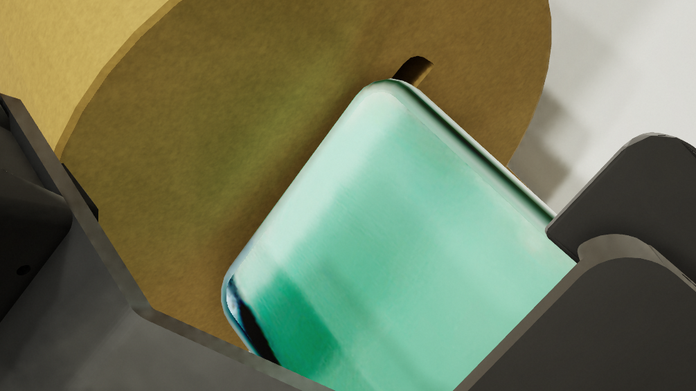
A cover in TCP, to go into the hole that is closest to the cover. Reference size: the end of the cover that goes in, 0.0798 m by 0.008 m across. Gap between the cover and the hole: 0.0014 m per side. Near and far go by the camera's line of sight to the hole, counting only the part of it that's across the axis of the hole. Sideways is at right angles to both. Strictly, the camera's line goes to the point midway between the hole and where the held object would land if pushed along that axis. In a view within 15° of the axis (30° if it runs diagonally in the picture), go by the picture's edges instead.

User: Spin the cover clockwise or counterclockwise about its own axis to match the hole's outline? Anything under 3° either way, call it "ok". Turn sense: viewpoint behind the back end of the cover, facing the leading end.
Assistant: ok
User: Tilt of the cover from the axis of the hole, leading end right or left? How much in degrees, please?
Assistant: 5° left
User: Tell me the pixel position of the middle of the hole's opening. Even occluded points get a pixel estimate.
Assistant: (328, 174)
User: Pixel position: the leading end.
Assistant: (294, 185)
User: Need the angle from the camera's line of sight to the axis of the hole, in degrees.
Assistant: 54
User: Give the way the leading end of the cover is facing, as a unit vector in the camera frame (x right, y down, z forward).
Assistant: [-0.60, -0.64, 0.48]
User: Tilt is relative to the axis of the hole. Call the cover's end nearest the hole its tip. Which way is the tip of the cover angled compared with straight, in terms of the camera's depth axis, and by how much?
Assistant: Toward the camera, 5°
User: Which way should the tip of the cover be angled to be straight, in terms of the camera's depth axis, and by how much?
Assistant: Away from the camera, 5°
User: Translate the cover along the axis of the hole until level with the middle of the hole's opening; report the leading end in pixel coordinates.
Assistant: (286, 173)
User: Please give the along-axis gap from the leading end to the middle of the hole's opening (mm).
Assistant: 5
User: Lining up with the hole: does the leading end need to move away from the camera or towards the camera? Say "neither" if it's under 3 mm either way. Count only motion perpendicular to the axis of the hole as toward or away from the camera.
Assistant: away
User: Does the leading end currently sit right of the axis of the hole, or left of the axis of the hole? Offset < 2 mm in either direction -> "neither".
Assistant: left
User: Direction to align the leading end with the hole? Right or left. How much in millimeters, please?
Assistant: 9 mm right
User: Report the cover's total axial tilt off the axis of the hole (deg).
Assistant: 7
